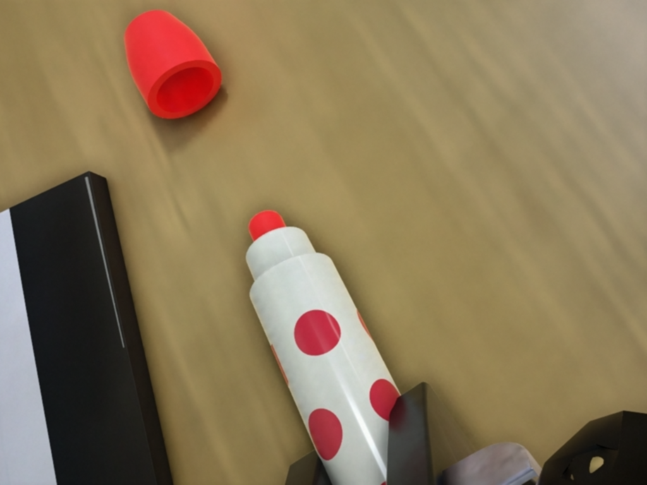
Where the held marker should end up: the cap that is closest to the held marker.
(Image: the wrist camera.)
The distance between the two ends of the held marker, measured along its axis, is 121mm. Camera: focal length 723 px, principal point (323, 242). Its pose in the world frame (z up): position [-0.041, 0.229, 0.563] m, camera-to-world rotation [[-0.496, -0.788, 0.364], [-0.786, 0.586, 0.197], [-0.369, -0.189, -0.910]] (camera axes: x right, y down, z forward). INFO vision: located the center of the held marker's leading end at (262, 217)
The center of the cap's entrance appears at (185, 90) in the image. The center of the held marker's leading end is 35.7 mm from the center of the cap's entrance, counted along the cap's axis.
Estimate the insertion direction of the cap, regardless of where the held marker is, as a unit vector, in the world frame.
[1.00, 0.00, 0.00]
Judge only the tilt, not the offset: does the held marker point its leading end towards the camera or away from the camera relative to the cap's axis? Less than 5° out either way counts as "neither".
Away
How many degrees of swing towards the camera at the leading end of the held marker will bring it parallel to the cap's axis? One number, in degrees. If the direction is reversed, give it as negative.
7
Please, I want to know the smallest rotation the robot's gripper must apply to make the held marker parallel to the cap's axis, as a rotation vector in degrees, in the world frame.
[0, -8, 3]
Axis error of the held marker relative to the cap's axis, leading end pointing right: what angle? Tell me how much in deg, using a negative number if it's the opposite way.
5
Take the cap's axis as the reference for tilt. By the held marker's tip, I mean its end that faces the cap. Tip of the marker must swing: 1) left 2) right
1
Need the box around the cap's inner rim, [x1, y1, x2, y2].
[156, 67, 213, 112]
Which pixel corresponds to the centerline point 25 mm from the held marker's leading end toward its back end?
(311, 323)
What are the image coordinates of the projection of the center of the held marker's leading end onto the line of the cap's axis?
(262, 218)
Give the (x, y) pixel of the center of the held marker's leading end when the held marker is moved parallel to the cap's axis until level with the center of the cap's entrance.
(185, 89)
